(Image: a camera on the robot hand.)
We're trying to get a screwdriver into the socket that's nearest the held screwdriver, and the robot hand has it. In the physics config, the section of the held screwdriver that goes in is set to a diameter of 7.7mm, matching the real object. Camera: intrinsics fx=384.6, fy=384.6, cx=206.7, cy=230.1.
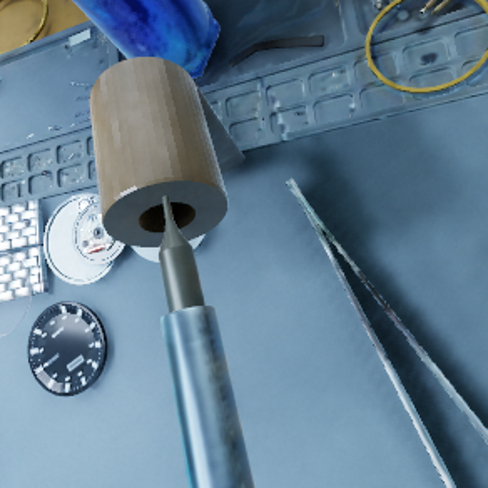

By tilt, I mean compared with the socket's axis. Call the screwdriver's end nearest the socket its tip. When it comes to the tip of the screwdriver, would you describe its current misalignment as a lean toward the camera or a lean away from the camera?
Toward

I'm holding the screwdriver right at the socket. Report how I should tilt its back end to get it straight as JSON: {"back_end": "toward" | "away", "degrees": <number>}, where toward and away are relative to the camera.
{"back_end": "toward", "degrees": 6}

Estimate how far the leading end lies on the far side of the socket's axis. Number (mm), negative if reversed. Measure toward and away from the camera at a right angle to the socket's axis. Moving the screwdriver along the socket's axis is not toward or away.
-10

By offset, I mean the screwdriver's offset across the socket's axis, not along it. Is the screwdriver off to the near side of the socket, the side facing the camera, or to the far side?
near
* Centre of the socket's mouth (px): [167, 218]
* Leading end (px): [165, 197]
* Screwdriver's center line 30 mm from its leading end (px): [205, 403]
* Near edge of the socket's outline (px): [164, 203]
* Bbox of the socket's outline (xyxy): [138, 202, 195, 232]
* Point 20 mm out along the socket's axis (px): [188, 327]
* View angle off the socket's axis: 60°
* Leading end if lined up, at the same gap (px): [169, 226]
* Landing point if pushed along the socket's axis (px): [163, 188]
